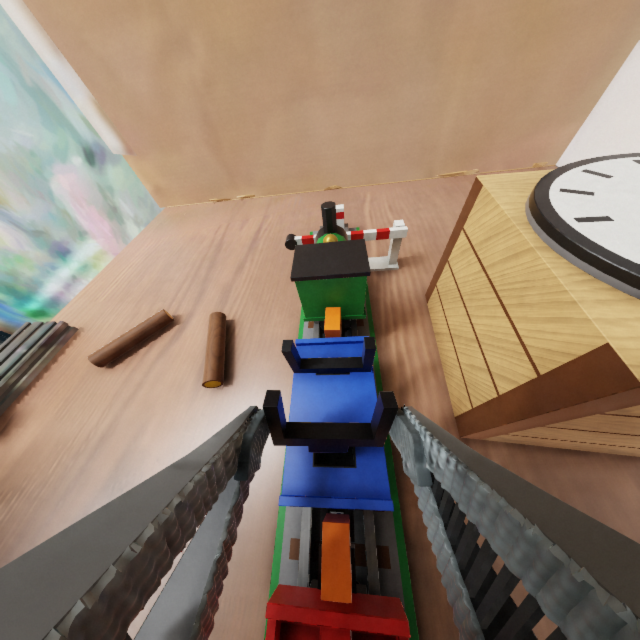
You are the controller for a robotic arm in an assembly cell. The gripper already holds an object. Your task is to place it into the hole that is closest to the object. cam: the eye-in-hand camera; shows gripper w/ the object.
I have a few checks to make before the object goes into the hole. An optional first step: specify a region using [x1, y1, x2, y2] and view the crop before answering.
[270, 380, 390, 500]
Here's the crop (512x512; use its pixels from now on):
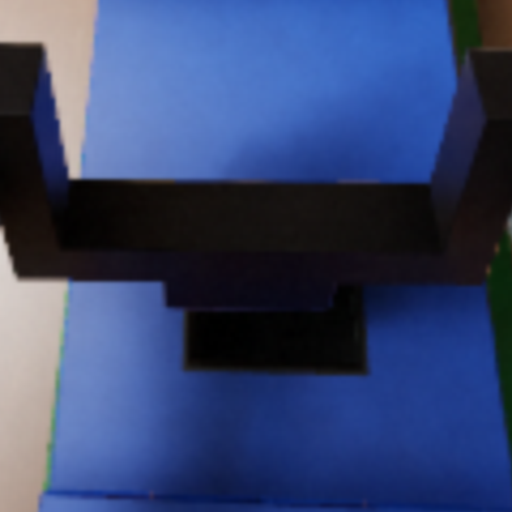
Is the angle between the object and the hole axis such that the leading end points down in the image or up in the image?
down
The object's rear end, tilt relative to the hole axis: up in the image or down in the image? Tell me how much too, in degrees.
up, 18°
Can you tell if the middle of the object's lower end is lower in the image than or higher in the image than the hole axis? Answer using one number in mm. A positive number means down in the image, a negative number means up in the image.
-3.3
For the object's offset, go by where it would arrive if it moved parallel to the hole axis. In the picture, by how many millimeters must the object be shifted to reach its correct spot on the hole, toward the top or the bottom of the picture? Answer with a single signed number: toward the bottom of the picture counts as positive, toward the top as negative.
+3.3 mm
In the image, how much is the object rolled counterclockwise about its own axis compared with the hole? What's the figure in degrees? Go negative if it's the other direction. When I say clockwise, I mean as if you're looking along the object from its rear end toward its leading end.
2
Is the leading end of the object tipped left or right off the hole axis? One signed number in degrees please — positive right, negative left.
-7
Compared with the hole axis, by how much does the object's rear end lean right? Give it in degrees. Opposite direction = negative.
7
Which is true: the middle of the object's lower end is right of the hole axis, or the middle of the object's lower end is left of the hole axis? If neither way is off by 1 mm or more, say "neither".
left
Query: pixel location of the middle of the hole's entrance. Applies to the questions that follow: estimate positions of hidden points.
[273, 317]
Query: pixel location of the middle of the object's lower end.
[246, 281]
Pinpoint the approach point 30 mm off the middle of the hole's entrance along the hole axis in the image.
[255, 302]
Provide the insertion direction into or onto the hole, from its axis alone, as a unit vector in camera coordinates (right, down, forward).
[0.12, 0.58, 0.80]
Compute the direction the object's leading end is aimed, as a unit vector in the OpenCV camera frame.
[0.00, 0.81, 0.58]
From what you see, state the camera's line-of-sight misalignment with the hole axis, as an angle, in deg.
4°
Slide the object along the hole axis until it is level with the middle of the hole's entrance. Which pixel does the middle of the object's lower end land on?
[253, 288]
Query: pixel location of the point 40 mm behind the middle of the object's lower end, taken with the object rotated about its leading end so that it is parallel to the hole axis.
[206, 242]
